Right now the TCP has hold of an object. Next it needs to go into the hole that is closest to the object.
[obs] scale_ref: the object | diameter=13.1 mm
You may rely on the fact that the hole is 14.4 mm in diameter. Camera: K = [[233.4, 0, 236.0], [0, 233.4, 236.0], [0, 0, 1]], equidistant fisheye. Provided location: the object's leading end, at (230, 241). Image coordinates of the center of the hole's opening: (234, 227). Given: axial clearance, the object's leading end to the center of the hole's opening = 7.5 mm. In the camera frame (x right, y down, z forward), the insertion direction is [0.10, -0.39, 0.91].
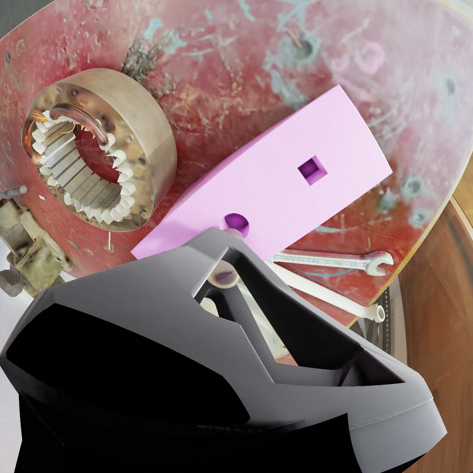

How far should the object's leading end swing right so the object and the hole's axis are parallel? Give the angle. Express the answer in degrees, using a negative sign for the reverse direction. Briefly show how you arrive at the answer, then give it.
Leading end at (230, 241)
20 mm back along its center line: (225, 263)
If it were straight, that would be at (224, 263)
The difference has a component of 1.1 px right
At about 2.64 px/mm, that's 1.1 / 2.64 = 0.4 mm
Its back end leans asin(0.4 / 20) = 1° that way, so its leading end points left
Answer: 1

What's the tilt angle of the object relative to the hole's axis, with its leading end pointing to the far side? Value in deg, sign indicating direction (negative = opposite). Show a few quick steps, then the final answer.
Leading end at (230, 241)
20 mm back along its center line: (225, 263)
If it were straight, that would be at (224, 263)
The difference has a component of 0.2 px to the far side
At about 2.26 px/mm, that's 0.2 / 2.26 = 0.1 mm
Its back end leans asin(0.1 / 20) = 0° that way
Answer: 0

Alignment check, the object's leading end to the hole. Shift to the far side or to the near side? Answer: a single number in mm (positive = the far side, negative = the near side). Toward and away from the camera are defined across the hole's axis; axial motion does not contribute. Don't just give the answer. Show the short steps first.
Leading end at (230, 241), hole at (234, 227)
Gap along the axis ≈ 7.5 mm
Pushed straight in, it lands at (232, 235)
Its miss has a component of 7.7 px to the far side
Scale that way ≈ 1.92 px/mm
Offset = 7.7 / 1.92 = 4.0 mm
Answer: -4.0
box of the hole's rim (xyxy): [219, 213, 249, 241]
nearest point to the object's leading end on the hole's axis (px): (232, 233)
